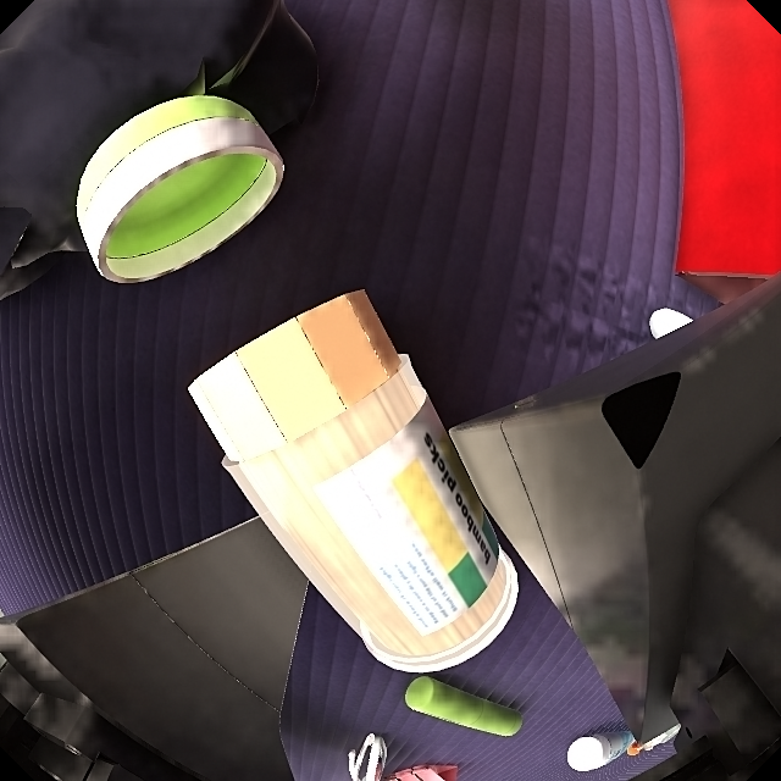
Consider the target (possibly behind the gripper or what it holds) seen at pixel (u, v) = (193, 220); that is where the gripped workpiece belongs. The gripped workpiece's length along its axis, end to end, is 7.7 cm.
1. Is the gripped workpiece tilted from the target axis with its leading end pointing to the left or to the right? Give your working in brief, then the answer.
Leading end at (275, 338)
50 mm back along its center line: (391, 534)
If it were straight, that would be at (402, 527)
The difference has a component of 13.1 px to the left
At about 4.33 px/mm, that's 13.1 / 4.33 = 3.0 mm
Its tail end leans asin(3.0 / 50) = 3° that way, so its leading end points to the right
Answer: Right

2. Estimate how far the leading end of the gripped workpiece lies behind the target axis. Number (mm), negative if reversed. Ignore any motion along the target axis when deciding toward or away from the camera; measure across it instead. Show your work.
Leading end at (275, 338), target at (193, 220)
Gap along the axis ≈ 31.9 mm
Pushed straight in, it lands at (201, 211)
Its miss has a component of 3.4 px toward the viewer
Scale that way ≈ 2.0 px/mm
Offset = 3.4 / 2.0 = 1.7 mm
Answer: -1.7

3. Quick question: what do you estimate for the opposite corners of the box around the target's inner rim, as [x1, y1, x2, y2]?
[105, 153, 276, 277]

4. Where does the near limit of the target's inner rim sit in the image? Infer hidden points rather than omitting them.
(167, 176)

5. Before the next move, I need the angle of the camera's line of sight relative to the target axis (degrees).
64 degrees

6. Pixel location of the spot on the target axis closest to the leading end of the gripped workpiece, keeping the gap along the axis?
(265, 345)
